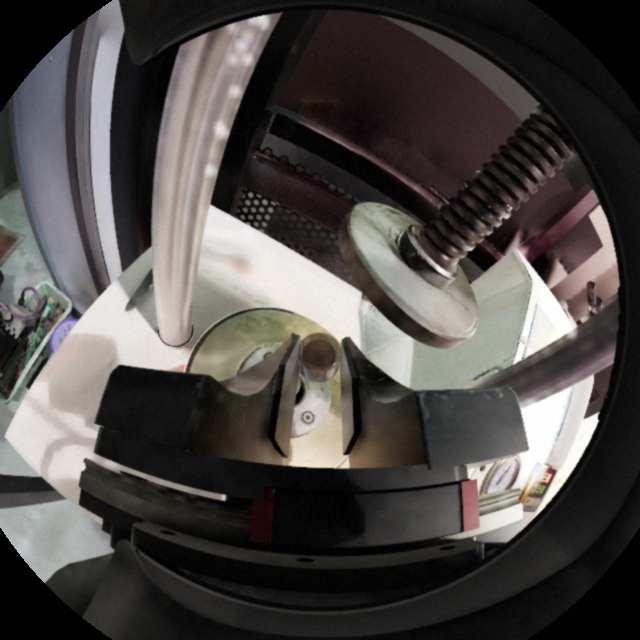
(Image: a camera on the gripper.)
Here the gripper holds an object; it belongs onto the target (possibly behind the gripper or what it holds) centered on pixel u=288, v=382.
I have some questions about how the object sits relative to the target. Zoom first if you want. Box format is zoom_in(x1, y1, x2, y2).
zoom_in(250, 320, 370, 440)
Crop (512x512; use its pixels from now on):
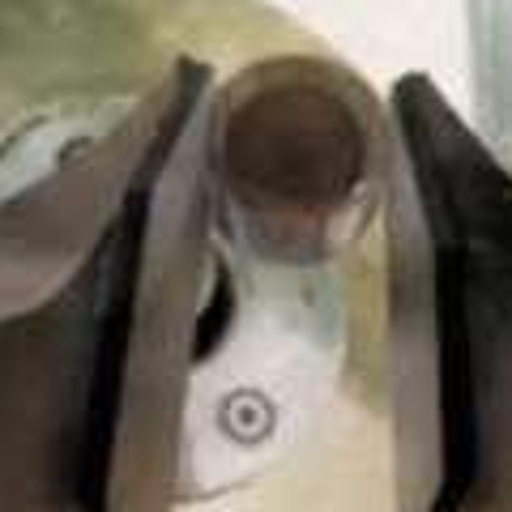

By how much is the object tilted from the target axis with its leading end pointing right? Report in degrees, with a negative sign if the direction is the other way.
25

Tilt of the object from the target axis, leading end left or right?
right

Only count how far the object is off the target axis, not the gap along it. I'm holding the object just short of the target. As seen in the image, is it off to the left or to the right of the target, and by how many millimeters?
To the right, 9.0 mm

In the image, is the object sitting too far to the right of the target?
Yes

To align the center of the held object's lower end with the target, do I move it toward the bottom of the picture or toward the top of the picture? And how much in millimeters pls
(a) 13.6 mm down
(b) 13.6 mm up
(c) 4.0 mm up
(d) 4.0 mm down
d
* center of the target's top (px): (164, 265)
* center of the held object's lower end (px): (293, 188)
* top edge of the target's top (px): (167, 211)
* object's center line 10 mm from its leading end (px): (294, 155)
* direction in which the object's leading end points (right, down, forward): [-0.02, 0.59, 0.81]
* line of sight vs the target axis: 27°
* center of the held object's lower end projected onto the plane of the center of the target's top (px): (217, 251)
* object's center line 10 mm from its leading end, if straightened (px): (325, 161)
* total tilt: 25°
